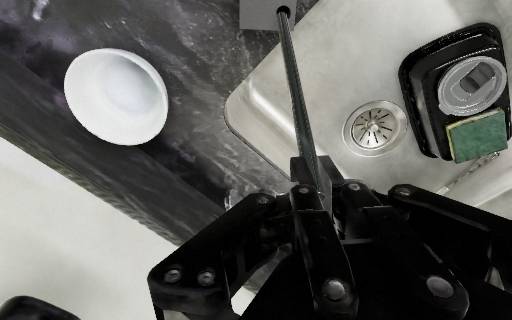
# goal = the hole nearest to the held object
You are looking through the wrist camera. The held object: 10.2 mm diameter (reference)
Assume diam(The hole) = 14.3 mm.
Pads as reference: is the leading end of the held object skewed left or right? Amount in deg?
1° right
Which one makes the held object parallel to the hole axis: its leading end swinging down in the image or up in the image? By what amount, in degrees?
17° down
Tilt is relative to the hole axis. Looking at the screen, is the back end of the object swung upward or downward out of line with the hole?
downward
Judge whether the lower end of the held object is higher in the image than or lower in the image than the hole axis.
Lower
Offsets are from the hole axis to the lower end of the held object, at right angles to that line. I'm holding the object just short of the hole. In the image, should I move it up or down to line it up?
up
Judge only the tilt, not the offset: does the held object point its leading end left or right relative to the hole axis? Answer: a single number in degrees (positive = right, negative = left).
-5
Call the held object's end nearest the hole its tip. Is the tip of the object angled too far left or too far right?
Too far left
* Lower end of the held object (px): (281, 17)
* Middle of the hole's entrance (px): (283, 13)
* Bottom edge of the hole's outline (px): (283, 21)
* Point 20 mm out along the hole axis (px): (283, 16)
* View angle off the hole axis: 7°
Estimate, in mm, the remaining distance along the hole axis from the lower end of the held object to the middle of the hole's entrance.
Unclear when looking along the axis: roughly 0 to 28 mm. A side view would settle it.
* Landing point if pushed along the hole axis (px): (281, 16)
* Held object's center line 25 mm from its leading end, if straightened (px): (281, 21)
